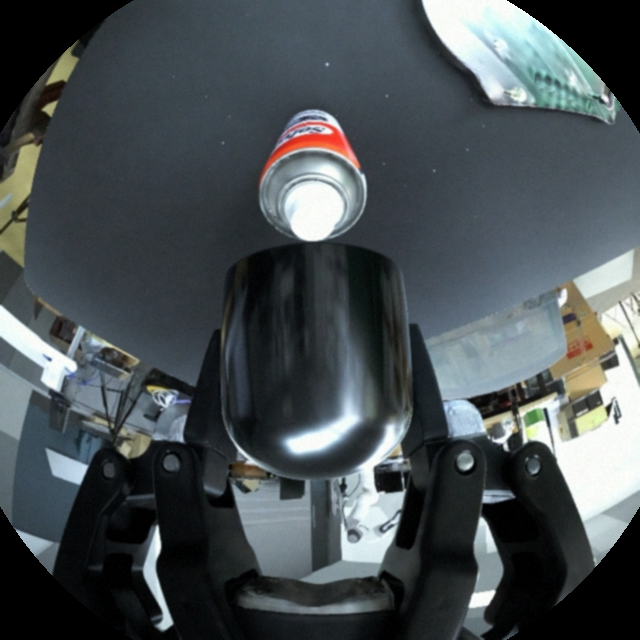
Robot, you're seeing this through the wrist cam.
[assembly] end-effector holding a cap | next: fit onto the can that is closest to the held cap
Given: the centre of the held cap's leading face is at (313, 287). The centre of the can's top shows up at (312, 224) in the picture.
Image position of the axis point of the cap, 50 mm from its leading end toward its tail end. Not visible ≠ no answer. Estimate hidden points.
(319, 459)
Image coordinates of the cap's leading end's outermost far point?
(312, 311)
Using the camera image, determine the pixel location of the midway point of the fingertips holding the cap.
(315, 337)
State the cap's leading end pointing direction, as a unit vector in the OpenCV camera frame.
[-0.04, -0.97, 0.24]
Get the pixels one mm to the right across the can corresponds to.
2.6
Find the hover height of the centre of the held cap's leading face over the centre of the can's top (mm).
33.7 mm
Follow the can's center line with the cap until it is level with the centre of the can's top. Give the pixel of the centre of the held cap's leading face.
(313, 226)
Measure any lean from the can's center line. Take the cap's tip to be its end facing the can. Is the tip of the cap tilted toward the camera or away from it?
toward
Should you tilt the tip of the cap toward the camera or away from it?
away
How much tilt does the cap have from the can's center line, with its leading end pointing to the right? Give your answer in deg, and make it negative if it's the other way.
-1.5
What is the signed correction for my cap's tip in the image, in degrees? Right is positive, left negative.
1.5°
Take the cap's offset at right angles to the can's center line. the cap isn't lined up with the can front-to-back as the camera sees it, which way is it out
back, away from the camera
